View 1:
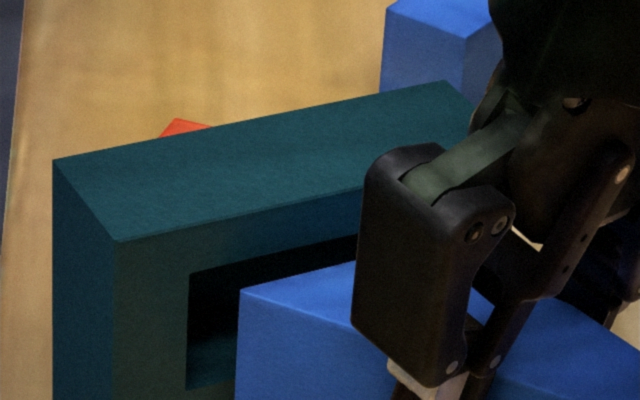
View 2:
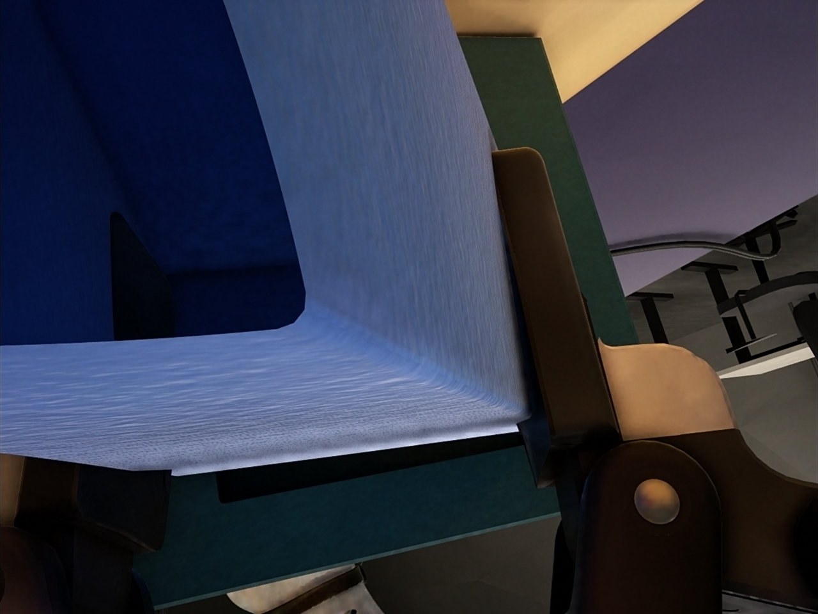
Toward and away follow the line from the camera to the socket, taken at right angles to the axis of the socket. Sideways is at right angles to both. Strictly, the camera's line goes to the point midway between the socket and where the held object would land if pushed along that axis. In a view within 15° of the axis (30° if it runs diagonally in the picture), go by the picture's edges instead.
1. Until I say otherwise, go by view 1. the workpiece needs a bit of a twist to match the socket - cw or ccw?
ccw
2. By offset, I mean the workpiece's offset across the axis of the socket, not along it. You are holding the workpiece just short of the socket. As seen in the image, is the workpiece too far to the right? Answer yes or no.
Yes
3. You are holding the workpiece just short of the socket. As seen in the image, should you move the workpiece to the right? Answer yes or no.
No
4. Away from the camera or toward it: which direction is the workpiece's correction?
Toward the camera.
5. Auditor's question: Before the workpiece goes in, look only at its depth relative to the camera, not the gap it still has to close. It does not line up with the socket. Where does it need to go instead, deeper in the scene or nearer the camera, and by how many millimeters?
Nearer the camera, 6 mm
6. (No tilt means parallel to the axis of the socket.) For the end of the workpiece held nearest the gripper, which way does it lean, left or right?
right
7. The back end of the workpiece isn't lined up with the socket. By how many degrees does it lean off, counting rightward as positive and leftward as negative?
+7.9°
